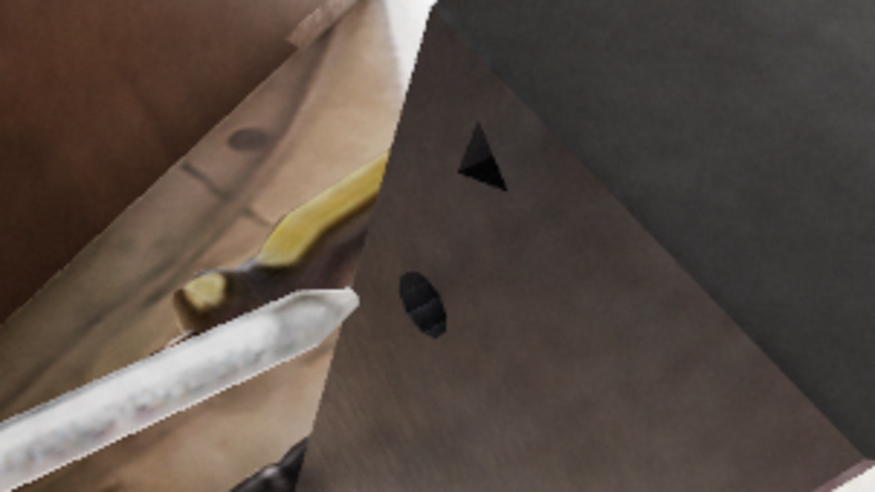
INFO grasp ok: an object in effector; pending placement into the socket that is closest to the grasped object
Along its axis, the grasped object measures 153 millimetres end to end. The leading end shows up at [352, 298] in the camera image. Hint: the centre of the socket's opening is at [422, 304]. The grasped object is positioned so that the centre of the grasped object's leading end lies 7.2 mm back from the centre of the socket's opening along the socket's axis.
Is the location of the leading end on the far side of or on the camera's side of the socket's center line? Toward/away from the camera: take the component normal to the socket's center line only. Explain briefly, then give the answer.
Leading end at [352, 298], socket at [422, 304]
Gap along the axis ≈ 7.2 mm
Pushed straight in, it lands at [422, 261]
Its miss has a component of 19.9 px towards the camera
Scale that way ≈ 6.02 px/mm
Offset = 19.9 / 6.02 = 3.3 mm
Final answer: Camera's side

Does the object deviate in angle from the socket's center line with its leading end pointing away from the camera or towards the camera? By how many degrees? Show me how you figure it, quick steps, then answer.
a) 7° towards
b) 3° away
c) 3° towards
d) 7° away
Leading end at [352, 298]
20 mm back along its center line: [130, 395]
If it were straight, that would be at [135, 412]
The difference has a component of 2.8 px towards the camera
At about 2.6 px/mm, that's 2.8 / 2.6 = 1.1 mm
Its rear end leans asin(1.1 / 20) = 3° that way, so its leading end points away from the camera
Final answer: b

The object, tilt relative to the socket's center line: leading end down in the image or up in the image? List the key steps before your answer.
Leading end at [352, 298]
20 mm back along its center line: [130, 395]
If it were straight, that would be at [135, 412]
The difference has a component of 16.3 px up in the image
At about 13.62 px/mm, that's 16.3 / 13.62 = 1.2 mm
Its rear end leans asin(1.2 / 20) = 3° that way, so its leading end points down in the image
Final answer: Down
